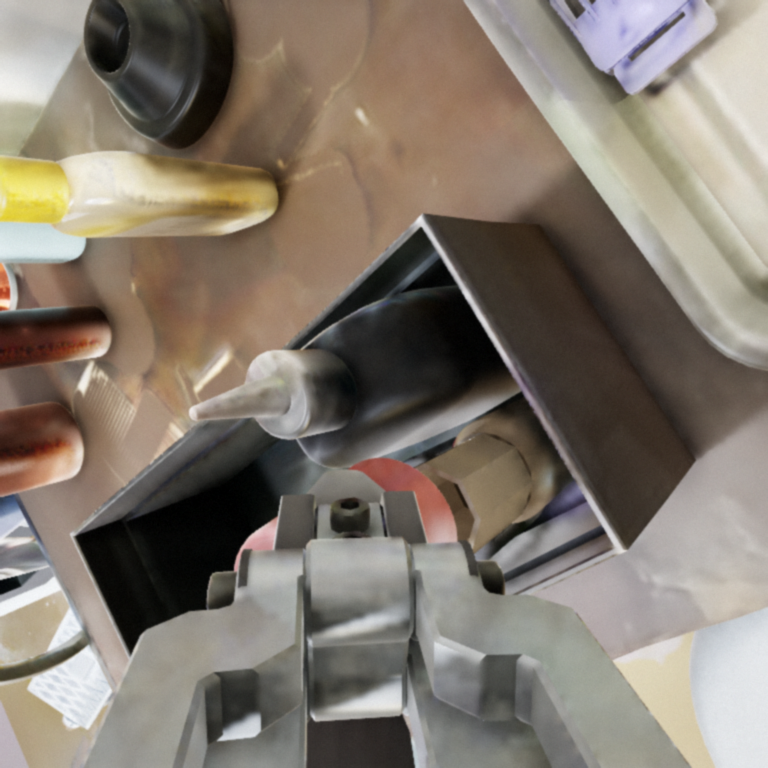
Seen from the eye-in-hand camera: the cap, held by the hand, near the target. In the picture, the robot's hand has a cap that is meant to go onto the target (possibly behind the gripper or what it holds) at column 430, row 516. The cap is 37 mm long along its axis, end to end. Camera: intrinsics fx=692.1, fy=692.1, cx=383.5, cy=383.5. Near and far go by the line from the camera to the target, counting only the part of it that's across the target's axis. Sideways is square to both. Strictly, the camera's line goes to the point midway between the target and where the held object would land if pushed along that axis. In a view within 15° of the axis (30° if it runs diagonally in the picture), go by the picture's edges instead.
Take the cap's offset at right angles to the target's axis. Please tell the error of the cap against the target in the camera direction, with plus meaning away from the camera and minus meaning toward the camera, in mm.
-2.3 mm
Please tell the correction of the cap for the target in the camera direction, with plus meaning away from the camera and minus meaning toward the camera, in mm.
+2.3 mm
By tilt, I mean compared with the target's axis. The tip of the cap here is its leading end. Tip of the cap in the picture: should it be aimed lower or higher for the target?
lower
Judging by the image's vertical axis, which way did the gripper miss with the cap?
Up
